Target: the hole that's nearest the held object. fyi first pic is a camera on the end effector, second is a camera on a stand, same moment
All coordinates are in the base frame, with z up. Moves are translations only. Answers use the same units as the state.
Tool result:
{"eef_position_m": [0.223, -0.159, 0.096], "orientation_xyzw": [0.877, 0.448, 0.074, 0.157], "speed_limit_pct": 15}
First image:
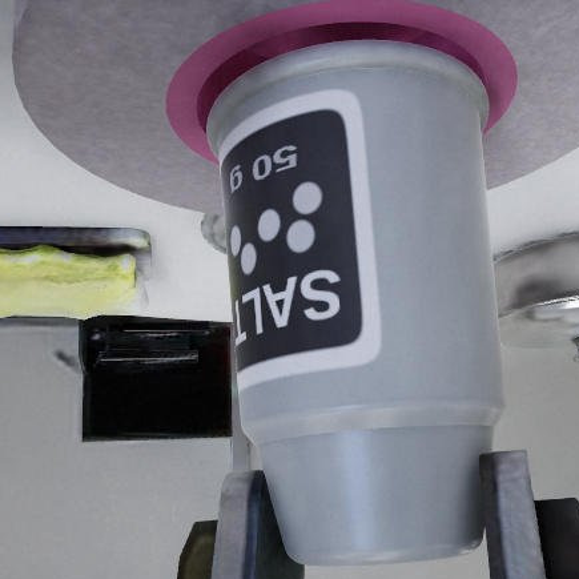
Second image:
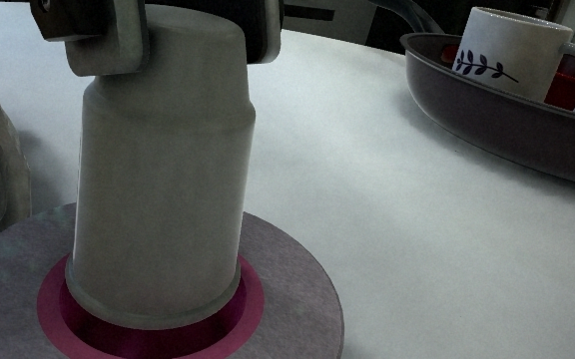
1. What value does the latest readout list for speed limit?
15%
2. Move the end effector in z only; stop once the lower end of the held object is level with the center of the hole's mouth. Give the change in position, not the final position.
[0.000, 0.000, -0.003]
